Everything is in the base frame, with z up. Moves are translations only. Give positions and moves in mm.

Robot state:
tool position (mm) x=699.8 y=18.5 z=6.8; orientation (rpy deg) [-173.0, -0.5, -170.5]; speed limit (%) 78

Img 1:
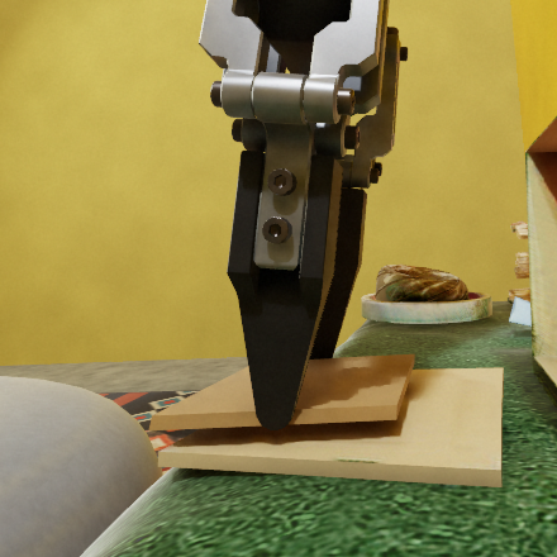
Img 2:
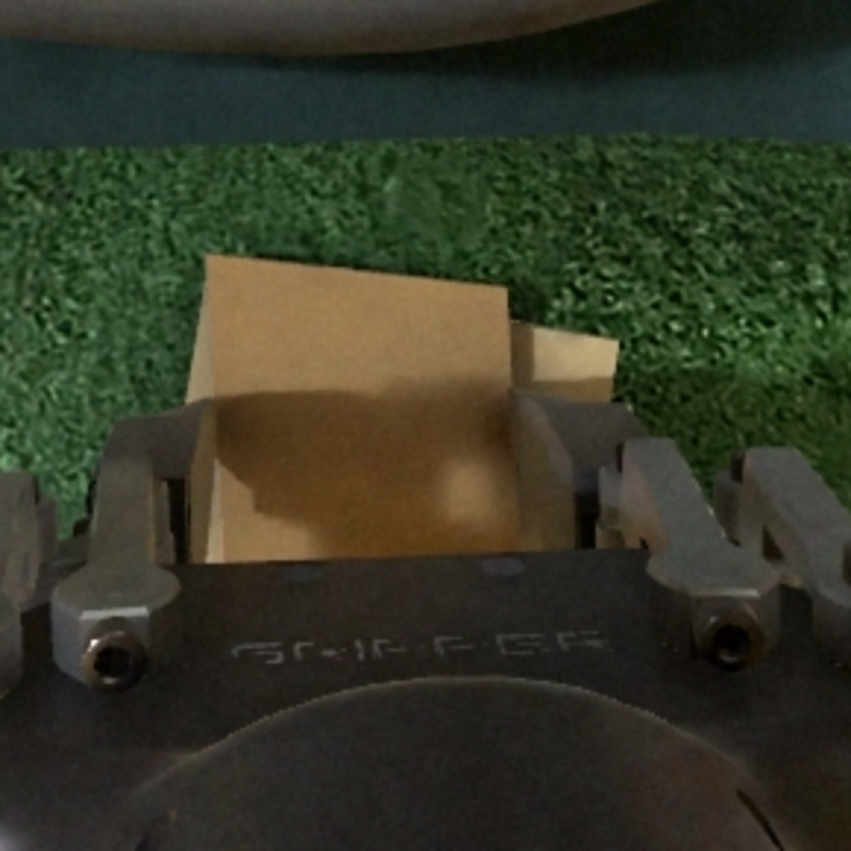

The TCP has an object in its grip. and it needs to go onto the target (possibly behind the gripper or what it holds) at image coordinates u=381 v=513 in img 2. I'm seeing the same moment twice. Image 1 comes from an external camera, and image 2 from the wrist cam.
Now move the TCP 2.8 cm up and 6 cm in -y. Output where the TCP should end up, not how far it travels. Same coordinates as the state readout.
x=699.8 y=-41.5 z=34.8
